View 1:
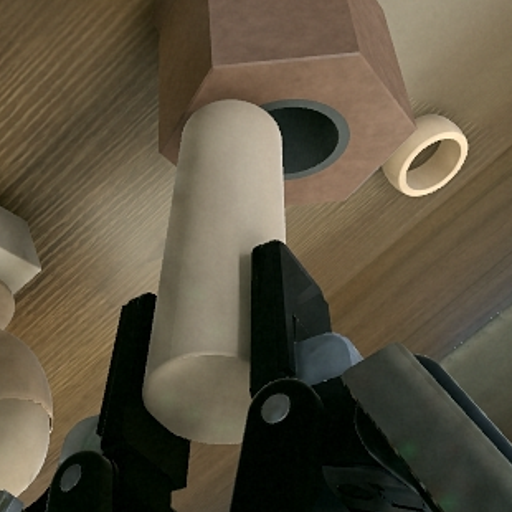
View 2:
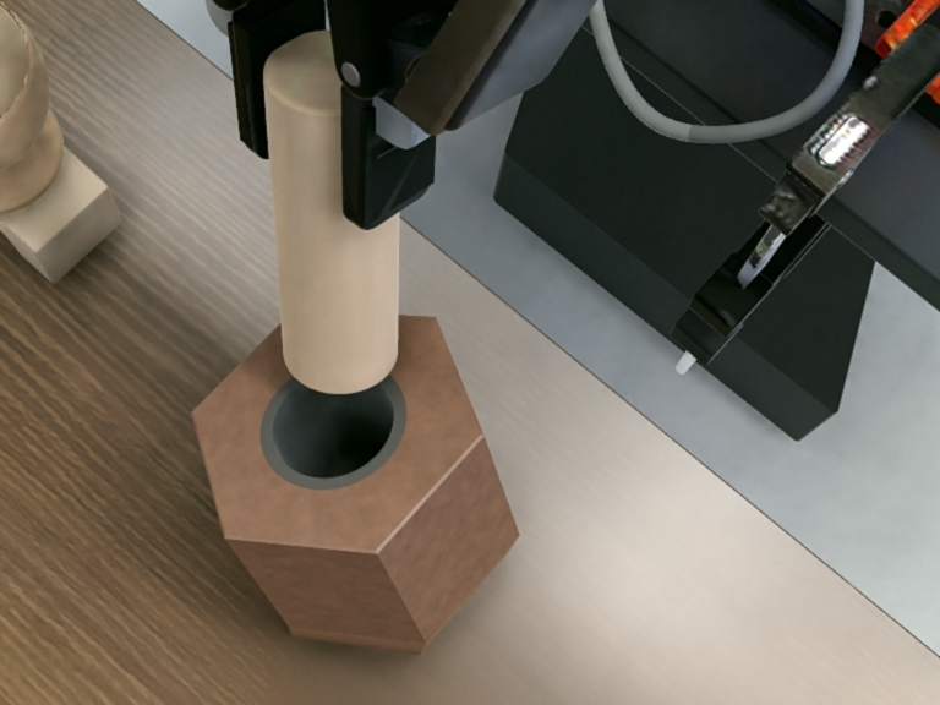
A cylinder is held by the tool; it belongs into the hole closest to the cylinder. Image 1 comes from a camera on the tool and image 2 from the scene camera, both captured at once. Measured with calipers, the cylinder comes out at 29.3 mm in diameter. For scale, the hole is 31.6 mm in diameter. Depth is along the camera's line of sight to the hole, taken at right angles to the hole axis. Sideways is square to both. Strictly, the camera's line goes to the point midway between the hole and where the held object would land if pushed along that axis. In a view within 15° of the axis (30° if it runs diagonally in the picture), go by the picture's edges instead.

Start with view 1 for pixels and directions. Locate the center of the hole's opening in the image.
(286, 142)
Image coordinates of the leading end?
(231, 140)
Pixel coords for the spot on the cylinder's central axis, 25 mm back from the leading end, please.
(228, 194)
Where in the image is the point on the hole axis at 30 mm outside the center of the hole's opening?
(297, 224)
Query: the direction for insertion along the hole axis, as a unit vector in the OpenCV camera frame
[-0.03, -0.79, 0.61]
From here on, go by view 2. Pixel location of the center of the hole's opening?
(332, 422)
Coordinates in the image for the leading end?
(340, 352)
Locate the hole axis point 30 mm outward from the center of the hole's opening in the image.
(299, 359)
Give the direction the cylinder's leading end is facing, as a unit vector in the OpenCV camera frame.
[-0.04, 0.67, 0.74]
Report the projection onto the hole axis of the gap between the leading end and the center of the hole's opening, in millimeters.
4.1
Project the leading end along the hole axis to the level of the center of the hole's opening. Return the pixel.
(344, 361)
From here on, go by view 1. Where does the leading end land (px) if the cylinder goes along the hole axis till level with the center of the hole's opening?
(230, 130)
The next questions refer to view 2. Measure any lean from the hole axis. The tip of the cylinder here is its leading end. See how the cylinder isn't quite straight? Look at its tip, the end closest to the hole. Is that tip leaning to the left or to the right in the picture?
Left
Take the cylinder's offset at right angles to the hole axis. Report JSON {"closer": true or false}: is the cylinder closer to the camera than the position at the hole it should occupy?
{"closer": false}
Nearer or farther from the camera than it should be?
farther
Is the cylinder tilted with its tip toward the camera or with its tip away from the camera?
It's tilted 2° with its tip toward the camera.
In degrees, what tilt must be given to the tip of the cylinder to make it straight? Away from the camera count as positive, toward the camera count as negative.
+2°
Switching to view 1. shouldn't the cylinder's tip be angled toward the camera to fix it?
yes
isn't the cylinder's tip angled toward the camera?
no
